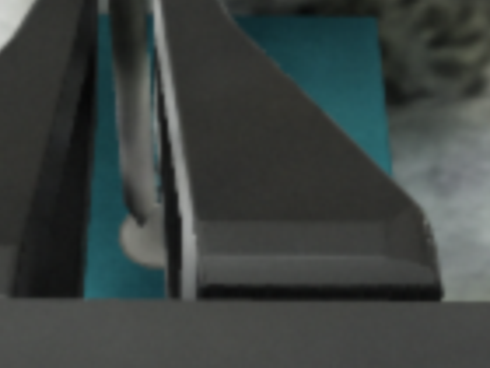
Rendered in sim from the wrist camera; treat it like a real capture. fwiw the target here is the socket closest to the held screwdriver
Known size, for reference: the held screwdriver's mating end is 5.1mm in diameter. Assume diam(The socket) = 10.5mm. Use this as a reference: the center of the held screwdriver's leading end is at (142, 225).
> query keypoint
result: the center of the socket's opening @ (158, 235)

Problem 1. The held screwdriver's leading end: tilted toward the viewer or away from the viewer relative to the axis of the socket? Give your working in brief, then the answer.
Leading end at (142, 225)
30 mm back along its center line: (130, 57)
If it were straight, that would be at (132, 95)
The difference has a component of 42.1 px away from the viewer
At about 5.41 px/mm, that's 42.1 / 5.41 = 7.8 mm
Its rear end leans asin(7.8 / 30) = 15° that way, so its leading end points toward the viewer
=> Toward
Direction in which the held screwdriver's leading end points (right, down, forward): [0.07, 0.87, 0.50]
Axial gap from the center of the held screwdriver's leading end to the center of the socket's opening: 2.1 mm
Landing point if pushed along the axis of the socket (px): (142, 233)
